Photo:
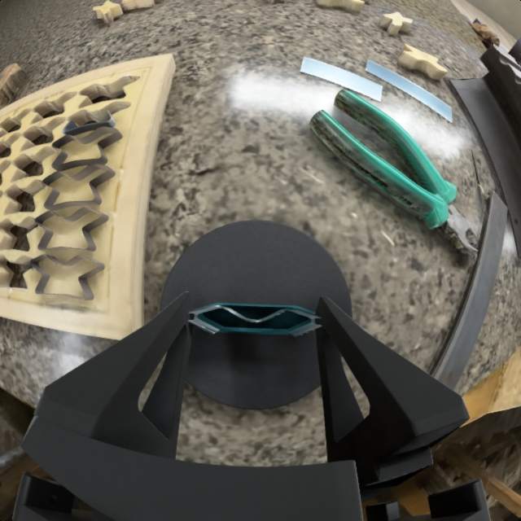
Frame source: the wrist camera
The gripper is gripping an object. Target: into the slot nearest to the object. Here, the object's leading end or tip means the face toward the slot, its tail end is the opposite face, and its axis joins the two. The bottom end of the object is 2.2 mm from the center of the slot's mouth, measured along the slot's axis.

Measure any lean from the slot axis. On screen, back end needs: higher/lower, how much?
Lower, 6°

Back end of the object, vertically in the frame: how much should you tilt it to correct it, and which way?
6°, down

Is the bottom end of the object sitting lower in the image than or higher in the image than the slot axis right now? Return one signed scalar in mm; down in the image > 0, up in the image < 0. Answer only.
0
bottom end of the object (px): (254, 320)
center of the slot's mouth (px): (257, 319)
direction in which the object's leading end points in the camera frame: [-0.03, 0.21, 0.98]
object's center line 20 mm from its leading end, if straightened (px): (255, 326)
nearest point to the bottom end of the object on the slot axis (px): (257, 319)
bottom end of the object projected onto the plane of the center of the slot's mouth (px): (254, 319)
